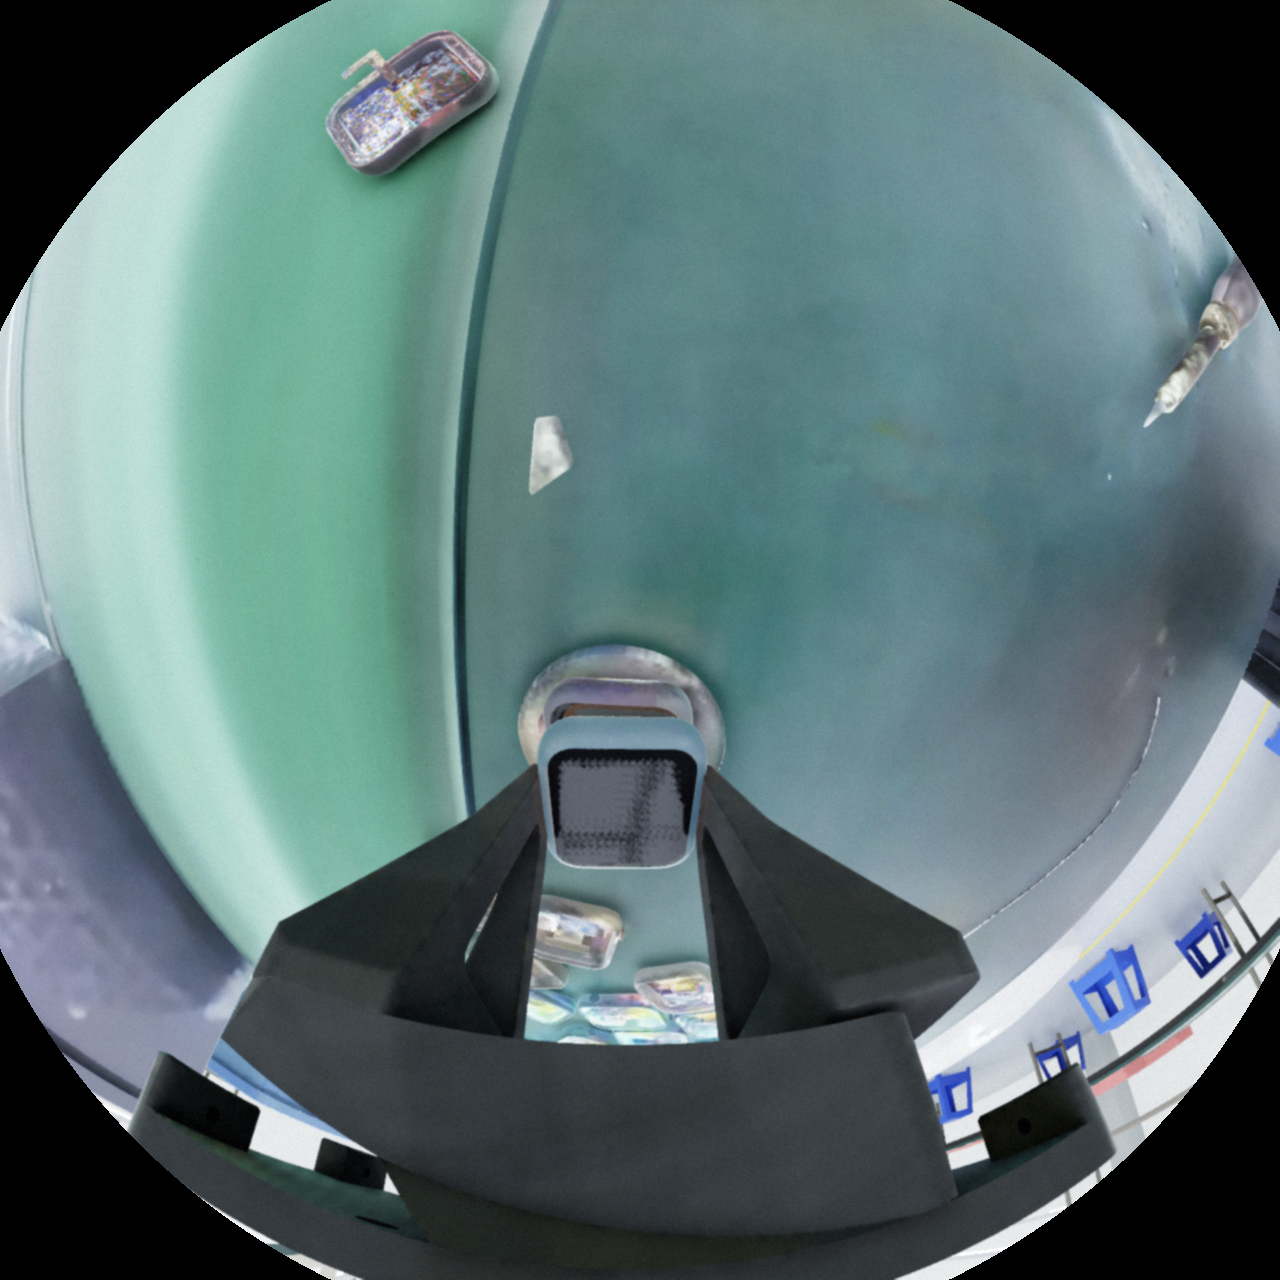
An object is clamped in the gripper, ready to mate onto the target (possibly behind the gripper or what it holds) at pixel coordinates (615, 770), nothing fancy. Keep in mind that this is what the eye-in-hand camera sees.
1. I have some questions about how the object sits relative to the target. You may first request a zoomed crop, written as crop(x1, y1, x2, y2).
crop(500, 630, 790, 920)
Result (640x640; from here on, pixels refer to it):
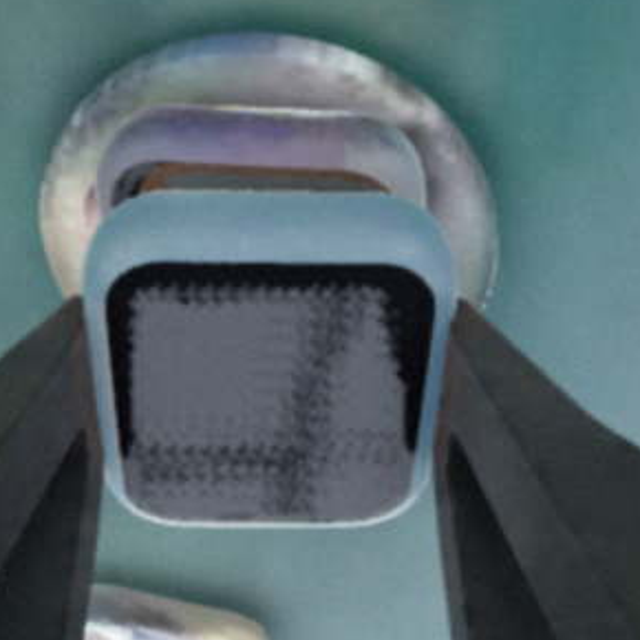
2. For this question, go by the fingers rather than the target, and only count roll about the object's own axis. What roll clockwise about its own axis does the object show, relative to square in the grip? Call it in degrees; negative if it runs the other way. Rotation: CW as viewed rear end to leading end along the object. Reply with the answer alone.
1.1
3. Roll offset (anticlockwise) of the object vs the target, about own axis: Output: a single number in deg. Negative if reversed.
-2.5
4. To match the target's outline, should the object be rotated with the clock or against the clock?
against
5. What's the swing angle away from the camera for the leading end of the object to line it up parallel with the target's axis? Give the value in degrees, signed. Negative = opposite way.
-1.4
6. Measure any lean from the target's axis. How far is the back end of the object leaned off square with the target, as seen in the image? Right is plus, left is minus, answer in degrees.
7.7°
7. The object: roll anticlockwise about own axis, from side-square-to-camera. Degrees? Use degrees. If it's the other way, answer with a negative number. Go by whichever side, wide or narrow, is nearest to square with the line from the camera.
-1.4
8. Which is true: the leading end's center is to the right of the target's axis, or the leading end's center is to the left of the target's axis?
right
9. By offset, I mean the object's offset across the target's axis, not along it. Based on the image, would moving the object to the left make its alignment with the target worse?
No
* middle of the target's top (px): (255, 309)
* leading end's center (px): (267, 350)
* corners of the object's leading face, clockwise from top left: (84, 182), (456, 186), (415, 477), (115, 476)
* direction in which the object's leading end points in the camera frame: [-0.04, -0.42, 0.91]
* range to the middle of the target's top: 12.5 cm
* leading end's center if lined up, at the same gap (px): (247, 349)
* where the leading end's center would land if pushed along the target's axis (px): (275, 309)
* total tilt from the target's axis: 7.9°
